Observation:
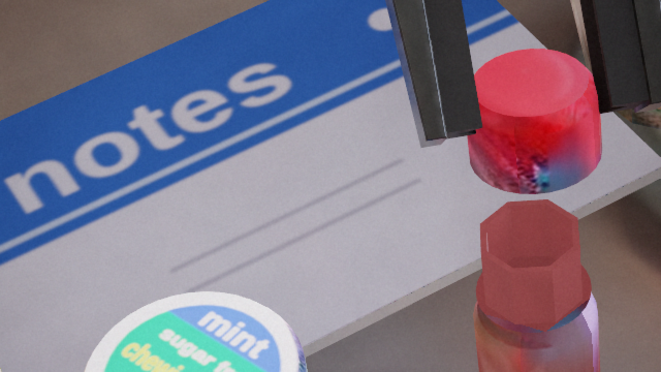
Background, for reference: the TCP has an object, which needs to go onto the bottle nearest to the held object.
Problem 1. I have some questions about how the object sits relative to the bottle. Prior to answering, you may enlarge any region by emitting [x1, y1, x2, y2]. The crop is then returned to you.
[321, 30, 661, 370]
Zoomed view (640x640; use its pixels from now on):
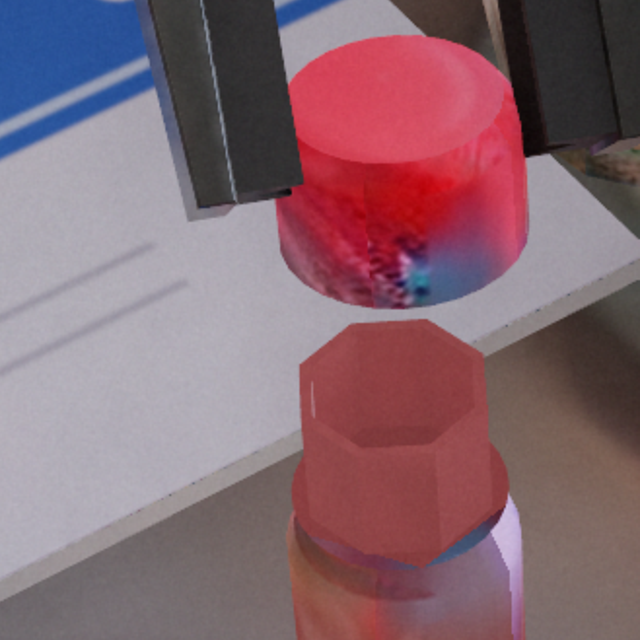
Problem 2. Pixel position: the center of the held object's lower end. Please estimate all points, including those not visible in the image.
(403, 234)
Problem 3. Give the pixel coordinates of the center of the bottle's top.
(392, 386)
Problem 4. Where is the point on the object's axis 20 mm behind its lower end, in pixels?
(392, 93)
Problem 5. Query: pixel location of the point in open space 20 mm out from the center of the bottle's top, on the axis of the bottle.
(383, 267)
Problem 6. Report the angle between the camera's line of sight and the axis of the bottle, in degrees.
43.6°
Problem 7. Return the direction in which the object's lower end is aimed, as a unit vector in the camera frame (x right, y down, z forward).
[0.12, 0.78, 0.61]
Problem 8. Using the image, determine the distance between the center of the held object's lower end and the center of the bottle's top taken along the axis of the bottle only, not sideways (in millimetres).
21 mm
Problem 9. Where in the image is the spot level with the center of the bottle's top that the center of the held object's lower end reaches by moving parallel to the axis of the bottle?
(412, 359)
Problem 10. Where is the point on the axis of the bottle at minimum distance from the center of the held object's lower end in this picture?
(383, 261)
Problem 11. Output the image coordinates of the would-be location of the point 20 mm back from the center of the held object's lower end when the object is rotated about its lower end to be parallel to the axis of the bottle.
(395, 106)
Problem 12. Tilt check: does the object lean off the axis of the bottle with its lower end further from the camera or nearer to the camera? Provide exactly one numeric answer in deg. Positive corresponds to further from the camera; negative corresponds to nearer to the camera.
-6.9
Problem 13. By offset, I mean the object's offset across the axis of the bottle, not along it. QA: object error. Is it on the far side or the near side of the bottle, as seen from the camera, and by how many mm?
Far side, 4 mm
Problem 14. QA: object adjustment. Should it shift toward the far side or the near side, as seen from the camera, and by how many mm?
Near side, 4 mm
